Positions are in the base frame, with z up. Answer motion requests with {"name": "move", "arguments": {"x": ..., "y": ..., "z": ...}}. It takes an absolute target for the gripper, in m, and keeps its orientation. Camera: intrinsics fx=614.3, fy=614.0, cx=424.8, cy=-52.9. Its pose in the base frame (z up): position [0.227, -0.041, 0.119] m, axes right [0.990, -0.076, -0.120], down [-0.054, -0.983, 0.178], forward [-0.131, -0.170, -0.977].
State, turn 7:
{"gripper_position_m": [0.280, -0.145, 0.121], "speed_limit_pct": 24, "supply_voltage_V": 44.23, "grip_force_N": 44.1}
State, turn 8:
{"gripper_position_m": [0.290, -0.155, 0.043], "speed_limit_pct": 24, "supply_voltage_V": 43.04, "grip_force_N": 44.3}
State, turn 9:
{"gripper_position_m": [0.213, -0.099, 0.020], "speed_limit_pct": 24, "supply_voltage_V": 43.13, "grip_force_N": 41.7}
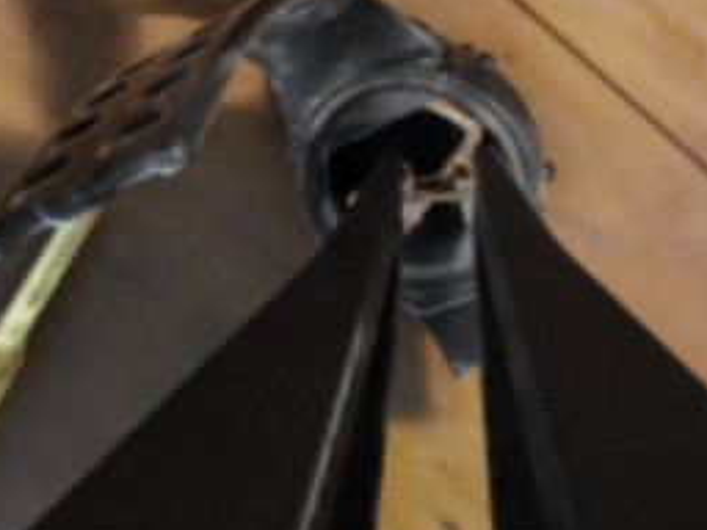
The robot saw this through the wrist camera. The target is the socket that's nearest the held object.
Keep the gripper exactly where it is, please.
{"name": "move", "arguments": {"x": 0.213, "y": -0.099, "z": 0.020}}

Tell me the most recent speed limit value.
24%

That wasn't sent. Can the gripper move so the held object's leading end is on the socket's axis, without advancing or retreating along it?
{"name": "move", "arguments": {"x": 0.208, "y": -0.101, "z": 0.020}}
